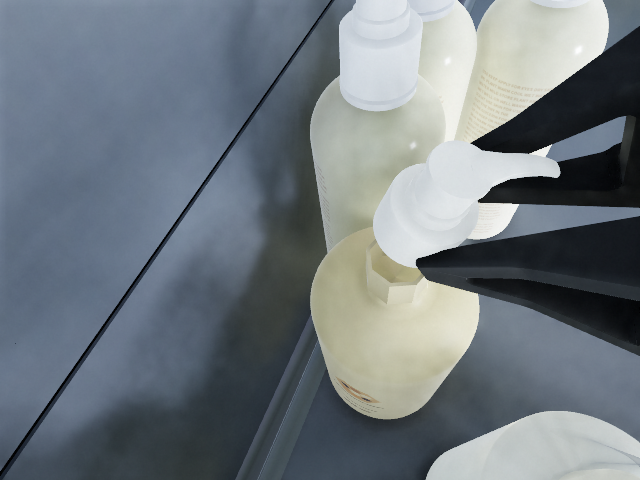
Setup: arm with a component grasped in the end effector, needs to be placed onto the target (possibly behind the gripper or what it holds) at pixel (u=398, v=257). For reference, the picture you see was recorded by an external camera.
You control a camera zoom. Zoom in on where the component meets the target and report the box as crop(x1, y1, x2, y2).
crop(260, 110, 490, 340)
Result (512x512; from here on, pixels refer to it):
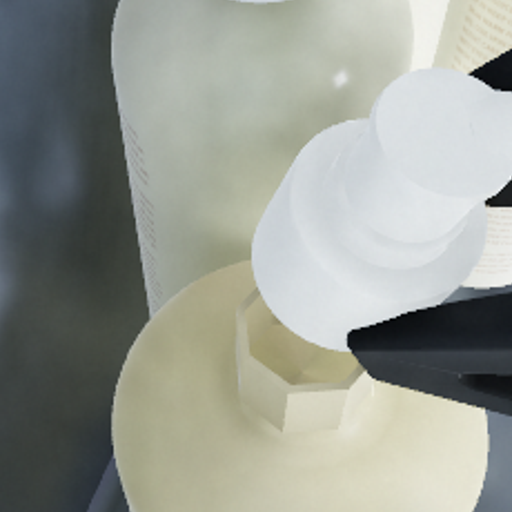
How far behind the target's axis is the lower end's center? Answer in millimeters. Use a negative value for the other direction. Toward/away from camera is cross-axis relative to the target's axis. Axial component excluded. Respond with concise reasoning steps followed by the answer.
Lower end at (342, 263), target at (308, 328)
Gap along the axis ≈ 6.6 mm
Pushed straight on, it lands at (338, 284)
Its miss has a component of 47.7 px away from the viewer
Scale that way ≈ 5.28 px/mm
Offset = 47.7 / 5.28 = 9.0 mm
Final answer: +9.0
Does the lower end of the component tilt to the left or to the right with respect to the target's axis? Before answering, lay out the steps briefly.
Lower end at (342, 263)
30 mm back along its center line: (416, 170)
If it were straight, that would be at (367, 137)
The difference has a component of 54.0 px to the right
At about 8.03 px/mm, that's 54.0 / 8.03 = 6.7 mm
Its back end leans asin(6.7 / 30) = 13° that way, so its lower end points to the left
Final answer: Left
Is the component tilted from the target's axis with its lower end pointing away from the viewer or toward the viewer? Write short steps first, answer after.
Lower end at (342, 263)
30 mm back along its center line: (416, 170)
If it were straight, that would be at (367, 137)
The difference has a component of 21.2 px toward the viewer
At about 6.0 px/mm, that's 21.2 / 6.0 = 3.5 mm
Its back end leans asin(3.5 / 30) = 7° that way, so its lower end points away from the viewer
Final answer: Away
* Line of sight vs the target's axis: 29 degrees
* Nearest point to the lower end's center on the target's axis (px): (311, 307)
